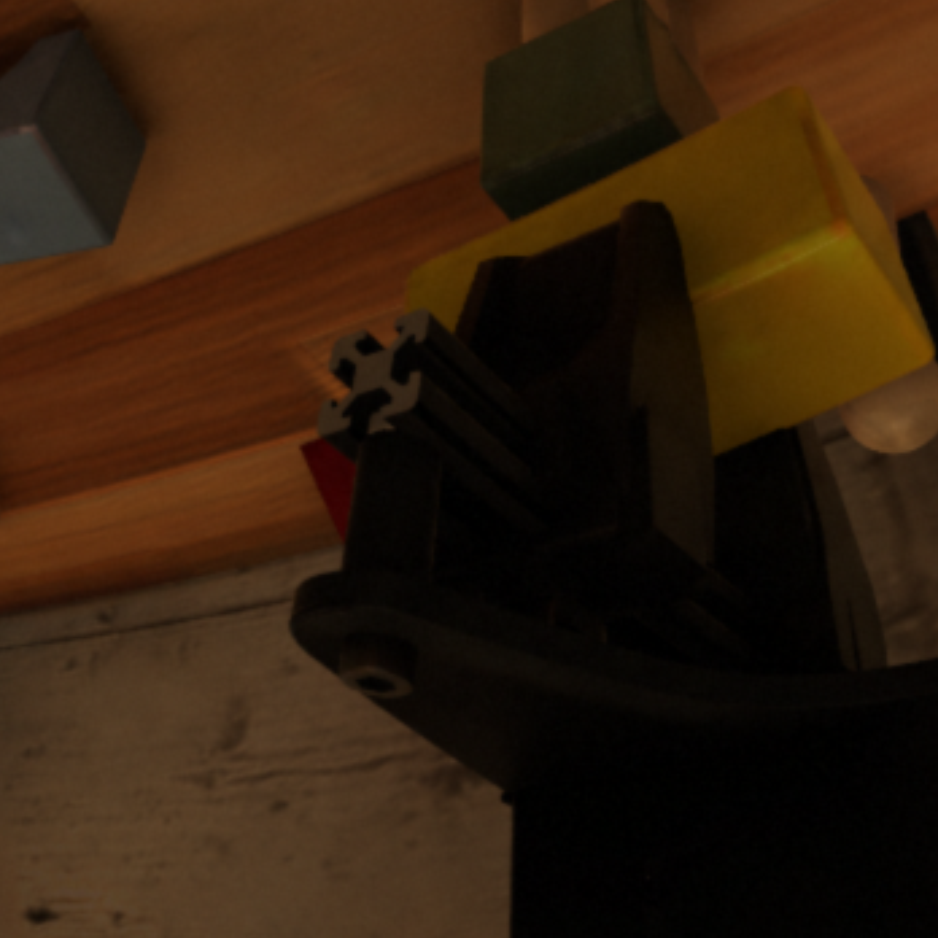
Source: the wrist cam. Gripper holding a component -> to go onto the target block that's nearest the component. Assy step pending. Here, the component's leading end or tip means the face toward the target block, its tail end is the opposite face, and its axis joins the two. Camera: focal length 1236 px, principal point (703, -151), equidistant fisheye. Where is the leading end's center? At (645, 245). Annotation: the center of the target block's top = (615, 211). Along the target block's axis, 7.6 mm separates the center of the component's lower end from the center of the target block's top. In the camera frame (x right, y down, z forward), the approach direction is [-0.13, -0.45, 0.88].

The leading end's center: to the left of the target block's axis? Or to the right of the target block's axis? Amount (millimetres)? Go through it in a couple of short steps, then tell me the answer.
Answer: Leading end at (645, 245), target block at (615, 211)
Gap along the axis ≈ 7.6 mm
Pushed straight on, it lands at (640, 208)
Its miss has a component of 25.4 px to the right
Scale that way ≈ 7.11 px/mm
Offset = 25.4 / 7.11 = 3.6 mm
So: Right, 3.6 mm
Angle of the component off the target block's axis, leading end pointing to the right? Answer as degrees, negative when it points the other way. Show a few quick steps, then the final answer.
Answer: Leading end at (645, 245)
10 mm back along its center line: (652, 296)
If it were straight, that would be at (652, 299)
The difference has a component of 0.7 px to the right
At about 7.71 px/mm, that's 0.7 / 7.71 = 0.1 mm
Its tail end leans asin(0.1 / 10) = 1° that way, so its leading end points to the left
So: -1
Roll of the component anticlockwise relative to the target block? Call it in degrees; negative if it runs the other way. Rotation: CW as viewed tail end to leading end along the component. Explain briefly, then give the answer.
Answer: Across its leading end, its midline runs from (462, 328) to (843, 148)
Matched to the target block, that would run from (458, 325) to (846, 152)
So it's rolled about 2° anticlockwise
So: 2
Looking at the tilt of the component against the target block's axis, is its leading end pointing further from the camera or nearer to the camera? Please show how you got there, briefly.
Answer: Leading end at (645, 245)
10 mm back along its center line: (652, 296)
If it were straight, that would be at (652, 299)
The difference has a component of 2.4 px nearer to the camera
At about 5.07 px/mm, that's 2.4 / 5.07 = 0.5 mm
Its tail end leans asin(0.5 / 10) = 3° that way, so its leading end points further from the camera
So: Further
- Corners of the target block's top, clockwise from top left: (473, 184), (658, 102), (749, 234), (578, 305)
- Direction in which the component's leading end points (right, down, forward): [-0.13, -0.41, 0.90]
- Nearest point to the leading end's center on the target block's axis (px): (619, 249)
